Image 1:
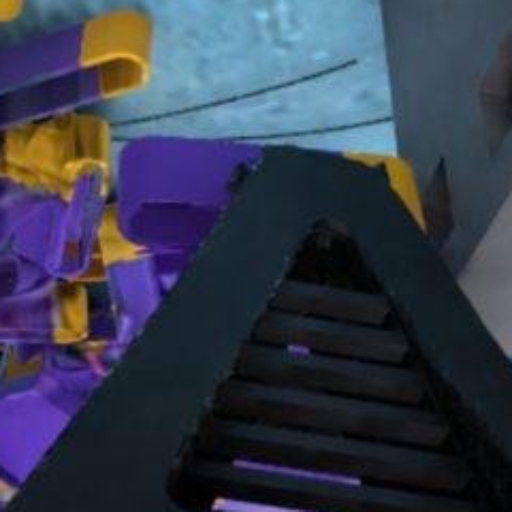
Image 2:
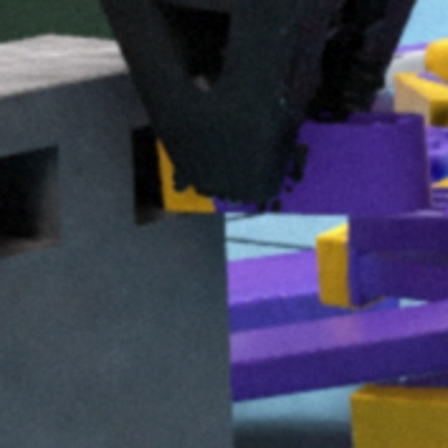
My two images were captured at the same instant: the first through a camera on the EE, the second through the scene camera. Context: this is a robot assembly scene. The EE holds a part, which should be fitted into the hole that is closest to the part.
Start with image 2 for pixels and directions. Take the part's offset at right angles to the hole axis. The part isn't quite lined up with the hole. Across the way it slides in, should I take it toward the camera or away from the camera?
away
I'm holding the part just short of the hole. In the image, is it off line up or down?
up
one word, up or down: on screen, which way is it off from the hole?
up
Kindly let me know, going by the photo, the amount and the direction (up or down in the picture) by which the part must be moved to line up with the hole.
Down, 1.4 mm
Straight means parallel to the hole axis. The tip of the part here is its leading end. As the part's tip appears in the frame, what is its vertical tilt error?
Tip tilted down
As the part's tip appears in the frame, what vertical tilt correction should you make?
Tip tilted up
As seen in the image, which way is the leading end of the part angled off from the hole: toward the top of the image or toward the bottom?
bottom
